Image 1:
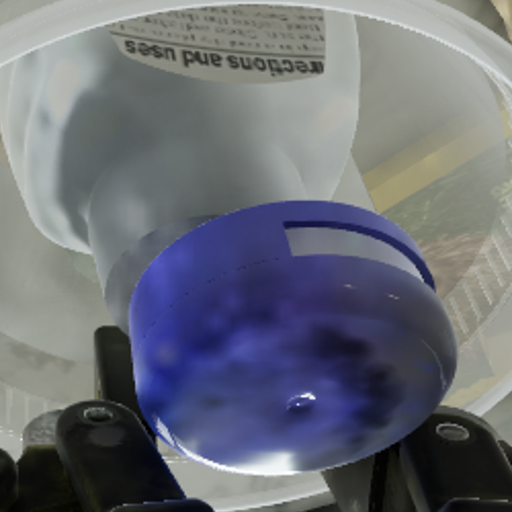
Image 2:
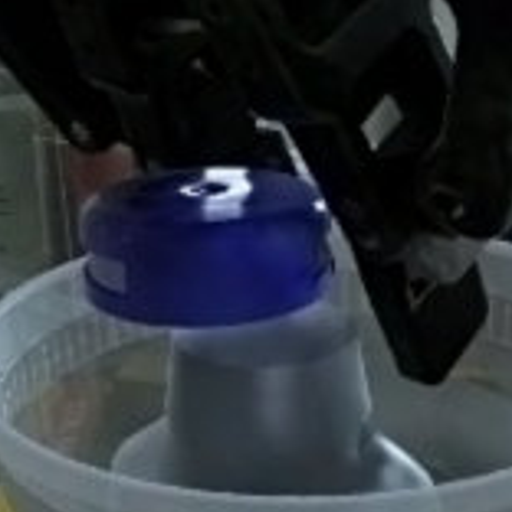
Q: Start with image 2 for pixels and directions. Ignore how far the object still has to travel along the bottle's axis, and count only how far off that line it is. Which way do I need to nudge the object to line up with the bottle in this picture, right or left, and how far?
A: Right, 8.8 mm
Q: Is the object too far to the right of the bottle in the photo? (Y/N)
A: N
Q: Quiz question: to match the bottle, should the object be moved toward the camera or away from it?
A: Toward it
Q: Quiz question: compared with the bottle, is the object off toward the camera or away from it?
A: Away from it
